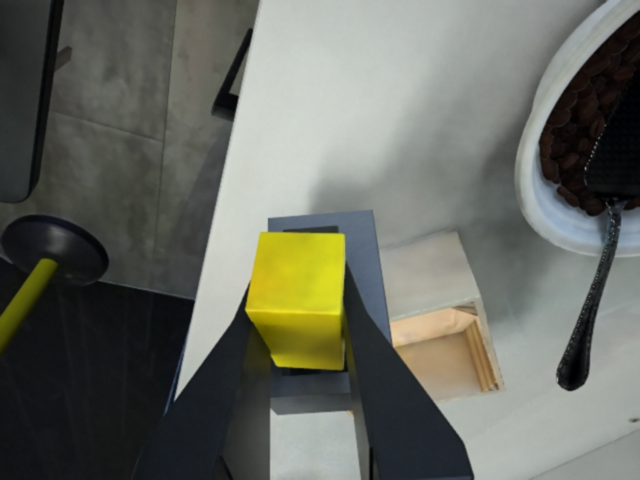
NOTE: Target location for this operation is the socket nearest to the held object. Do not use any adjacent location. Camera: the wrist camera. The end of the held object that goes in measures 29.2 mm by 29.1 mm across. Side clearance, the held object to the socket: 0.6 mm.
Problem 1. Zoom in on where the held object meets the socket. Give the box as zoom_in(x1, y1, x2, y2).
zoom_in(230, 220, 400, 390)
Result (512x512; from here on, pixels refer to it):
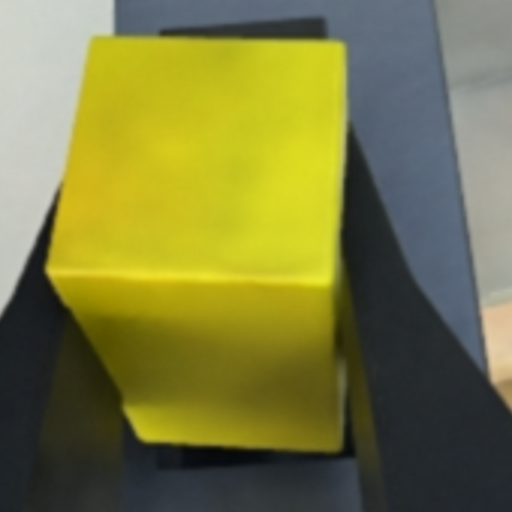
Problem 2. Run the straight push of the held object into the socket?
No. Roll the held object 7° anticlockwise, as seen from its rear end. Then slide it straight in.
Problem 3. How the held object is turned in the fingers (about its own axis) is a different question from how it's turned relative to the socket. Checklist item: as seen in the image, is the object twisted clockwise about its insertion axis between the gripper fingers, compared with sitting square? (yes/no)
Yes
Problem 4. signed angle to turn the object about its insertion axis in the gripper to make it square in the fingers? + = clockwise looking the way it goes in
-7°
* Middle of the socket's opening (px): (255, 362)
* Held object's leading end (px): (248, 348)
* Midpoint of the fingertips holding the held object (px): (227, 159)
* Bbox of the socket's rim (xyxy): [156, 262, 364, 471]
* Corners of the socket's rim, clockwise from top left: (157, 276), (347, 262), (364, 457), (156, 471)
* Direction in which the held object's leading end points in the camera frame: [0.08, 0.55, 0.83]
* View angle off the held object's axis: 20°
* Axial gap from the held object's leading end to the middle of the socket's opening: 7.1 mm
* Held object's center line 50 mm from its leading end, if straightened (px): (208, 200)
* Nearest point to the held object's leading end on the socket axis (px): (251, 347)
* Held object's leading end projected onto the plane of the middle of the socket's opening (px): (253, 364)
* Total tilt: 1°
